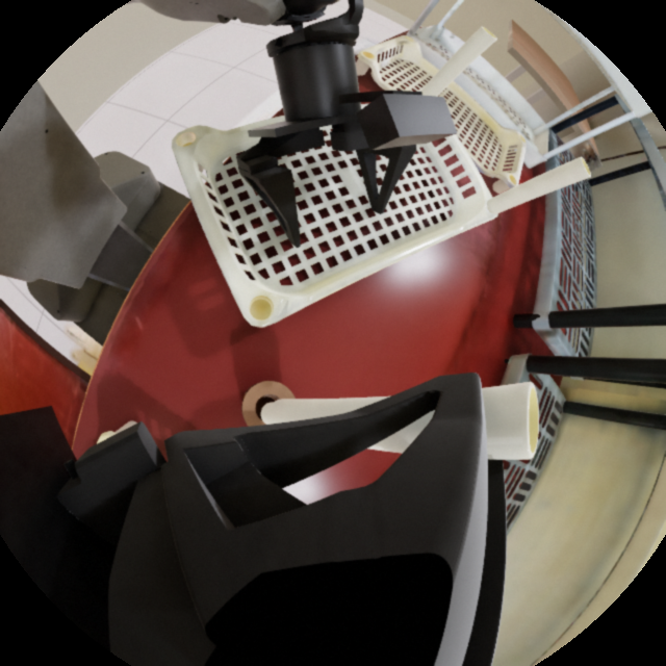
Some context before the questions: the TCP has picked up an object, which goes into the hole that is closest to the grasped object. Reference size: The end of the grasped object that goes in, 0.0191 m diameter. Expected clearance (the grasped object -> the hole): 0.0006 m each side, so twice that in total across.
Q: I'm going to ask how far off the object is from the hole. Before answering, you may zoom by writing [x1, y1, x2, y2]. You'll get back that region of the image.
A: [220, 370, 330, 480]
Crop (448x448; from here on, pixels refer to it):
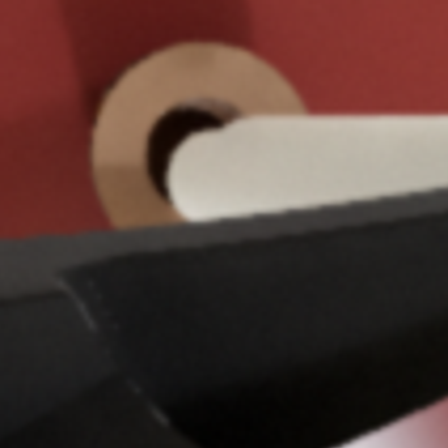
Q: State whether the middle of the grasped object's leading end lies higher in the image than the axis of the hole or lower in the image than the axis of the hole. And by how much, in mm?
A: Lower, 3.6 mm
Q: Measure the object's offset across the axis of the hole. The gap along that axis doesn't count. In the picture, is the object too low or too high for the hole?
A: It's too low in the picture.
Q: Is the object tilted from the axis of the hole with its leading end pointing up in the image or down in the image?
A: Up
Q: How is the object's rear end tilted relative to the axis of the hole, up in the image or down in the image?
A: Down
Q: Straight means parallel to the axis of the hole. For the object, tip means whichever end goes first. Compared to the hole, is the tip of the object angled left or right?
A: Left.
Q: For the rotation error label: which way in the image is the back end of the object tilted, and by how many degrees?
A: Right, 20°
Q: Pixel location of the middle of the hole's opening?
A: x=204, y=156
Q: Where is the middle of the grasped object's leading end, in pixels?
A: x=211, y=178
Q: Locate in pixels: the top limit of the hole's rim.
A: x=206, y=96
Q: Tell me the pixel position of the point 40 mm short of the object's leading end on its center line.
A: x=352, y=195
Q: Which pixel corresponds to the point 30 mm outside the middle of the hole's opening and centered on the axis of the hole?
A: x=224, y=154
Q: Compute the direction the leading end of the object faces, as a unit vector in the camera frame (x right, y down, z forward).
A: [-0.63, 0.20, 0.75]
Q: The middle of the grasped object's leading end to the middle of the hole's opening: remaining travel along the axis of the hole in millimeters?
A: Hard to tell from nearly end-on: roughly 8 to 28 mm. A look from the side would help.
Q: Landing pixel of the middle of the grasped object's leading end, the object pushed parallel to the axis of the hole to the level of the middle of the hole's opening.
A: x=200, y=177
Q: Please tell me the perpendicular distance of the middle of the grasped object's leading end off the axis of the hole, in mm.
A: 3.7 mm
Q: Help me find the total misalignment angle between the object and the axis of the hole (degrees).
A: 20°
